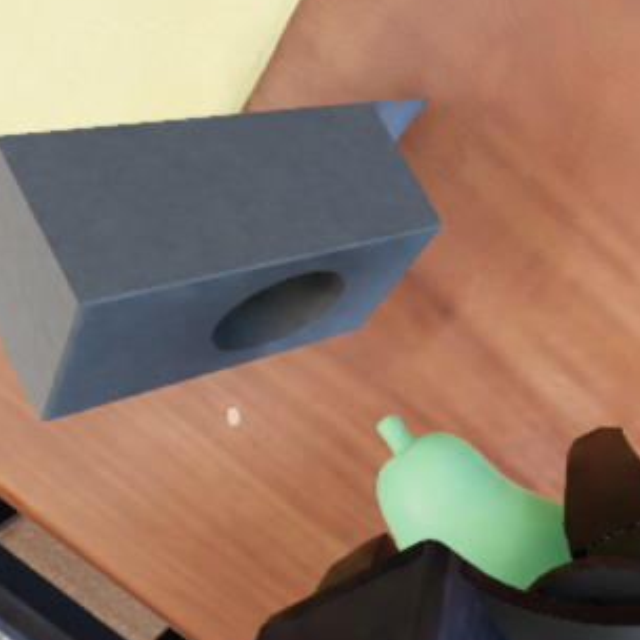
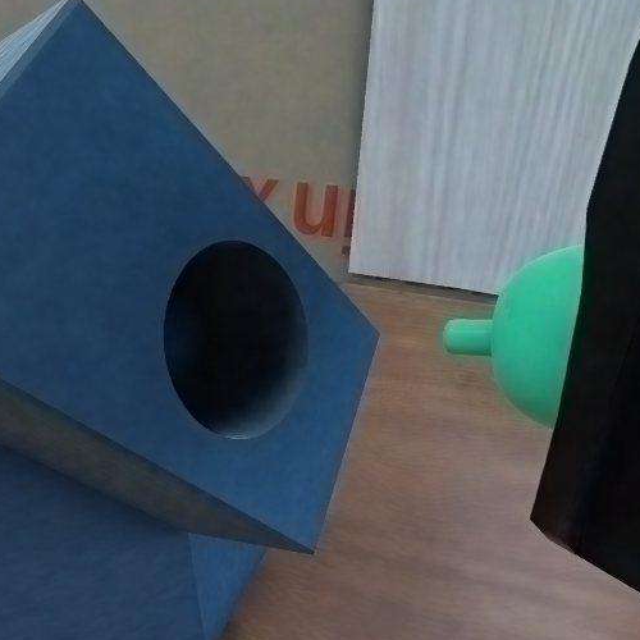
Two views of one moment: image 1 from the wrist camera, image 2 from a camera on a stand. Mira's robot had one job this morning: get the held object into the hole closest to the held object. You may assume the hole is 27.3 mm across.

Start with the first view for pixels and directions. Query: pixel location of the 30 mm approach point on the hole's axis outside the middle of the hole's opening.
(355, 449)
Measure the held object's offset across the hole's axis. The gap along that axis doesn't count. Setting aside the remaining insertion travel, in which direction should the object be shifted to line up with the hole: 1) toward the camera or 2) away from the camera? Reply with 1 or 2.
1
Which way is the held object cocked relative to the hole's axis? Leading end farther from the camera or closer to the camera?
Closer
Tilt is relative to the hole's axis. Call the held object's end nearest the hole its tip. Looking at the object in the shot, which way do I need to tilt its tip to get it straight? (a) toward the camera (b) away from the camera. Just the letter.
b
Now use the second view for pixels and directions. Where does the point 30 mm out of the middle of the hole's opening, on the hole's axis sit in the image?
(438, 323)
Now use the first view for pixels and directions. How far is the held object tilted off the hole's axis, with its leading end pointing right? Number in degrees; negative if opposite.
-6.4
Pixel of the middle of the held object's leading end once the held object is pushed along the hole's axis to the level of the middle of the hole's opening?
(316, 296)
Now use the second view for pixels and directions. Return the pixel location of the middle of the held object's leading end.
(446, 336)
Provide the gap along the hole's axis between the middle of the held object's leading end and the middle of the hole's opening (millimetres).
27.3 mm
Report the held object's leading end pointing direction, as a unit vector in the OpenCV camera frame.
[-0.88, -0.03, 0.47]
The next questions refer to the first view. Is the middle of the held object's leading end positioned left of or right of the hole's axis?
Right
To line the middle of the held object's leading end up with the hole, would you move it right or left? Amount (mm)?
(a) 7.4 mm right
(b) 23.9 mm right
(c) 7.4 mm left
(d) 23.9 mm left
c
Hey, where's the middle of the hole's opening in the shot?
(279, 312)
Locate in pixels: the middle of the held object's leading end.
(384, 418)
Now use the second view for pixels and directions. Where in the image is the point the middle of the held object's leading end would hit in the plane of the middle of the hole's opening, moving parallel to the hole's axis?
(281, 347)
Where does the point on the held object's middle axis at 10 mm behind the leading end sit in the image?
(528, 339)
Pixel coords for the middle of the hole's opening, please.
(245, 339)
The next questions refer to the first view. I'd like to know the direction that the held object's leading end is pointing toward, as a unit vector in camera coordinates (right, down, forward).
[-0.58, -0.81, 0.03]
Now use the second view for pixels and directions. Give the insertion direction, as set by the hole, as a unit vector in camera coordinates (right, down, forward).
[-0.82, 0.06, 0.57]
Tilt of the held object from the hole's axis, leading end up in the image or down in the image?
Up
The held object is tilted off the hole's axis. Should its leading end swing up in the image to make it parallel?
No
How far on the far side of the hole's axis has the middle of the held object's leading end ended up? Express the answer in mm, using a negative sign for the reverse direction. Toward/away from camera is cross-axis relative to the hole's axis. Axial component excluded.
+7.3
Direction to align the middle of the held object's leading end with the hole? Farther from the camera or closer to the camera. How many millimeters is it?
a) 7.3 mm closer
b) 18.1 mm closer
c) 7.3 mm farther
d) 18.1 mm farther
a
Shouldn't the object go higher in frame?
Yes
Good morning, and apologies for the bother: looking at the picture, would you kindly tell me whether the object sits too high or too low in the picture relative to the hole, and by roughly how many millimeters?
Too low, by 1.6 mm
